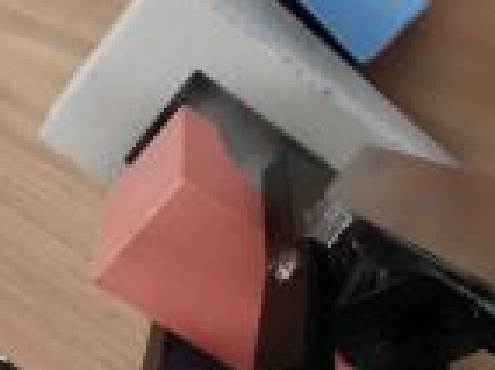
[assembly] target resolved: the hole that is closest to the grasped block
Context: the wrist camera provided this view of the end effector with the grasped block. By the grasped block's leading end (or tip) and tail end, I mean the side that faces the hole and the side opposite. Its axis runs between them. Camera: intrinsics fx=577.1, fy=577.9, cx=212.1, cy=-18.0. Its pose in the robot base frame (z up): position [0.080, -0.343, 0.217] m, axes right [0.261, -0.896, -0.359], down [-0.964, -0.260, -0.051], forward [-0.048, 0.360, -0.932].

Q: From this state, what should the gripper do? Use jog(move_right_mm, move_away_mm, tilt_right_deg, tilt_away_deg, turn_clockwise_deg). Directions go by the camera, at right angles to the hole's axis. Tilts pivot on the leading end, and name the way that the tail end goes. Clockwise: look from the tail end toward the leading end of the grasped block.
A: jog(4.7, -3.2, 4, -4, -1)
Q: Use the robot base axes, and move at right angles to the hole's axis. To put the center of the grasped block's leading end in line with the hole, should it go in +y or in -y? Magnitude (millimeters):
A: -y, 2 mm
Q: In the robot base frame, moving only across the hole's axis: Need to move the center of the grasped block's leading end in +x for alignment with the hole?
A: yes
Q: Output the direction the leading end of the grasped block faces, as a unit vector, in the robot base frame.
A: [0.20, 0.45, -0.87]
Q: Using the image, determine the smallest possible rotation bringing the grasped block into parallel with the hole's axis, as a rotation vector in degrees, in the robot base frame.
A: [1, 5, 3]
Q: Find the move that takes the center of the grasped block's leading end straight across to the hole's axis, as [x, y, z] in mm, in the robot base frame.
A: [5.0, -2.4, -0.7]
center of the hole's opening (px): x=253, y=179
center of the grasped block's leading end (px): x=243, y=213
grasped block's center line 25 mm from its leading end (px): x=253, y=292
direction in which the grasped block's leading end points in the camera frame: [-0.04, -0.26, 0.96]
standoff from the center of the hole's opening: 8 mm
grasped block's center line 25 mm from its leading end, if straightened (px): x=259, y=283
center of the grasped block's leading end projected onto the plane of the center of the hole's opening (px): x=238, y=195
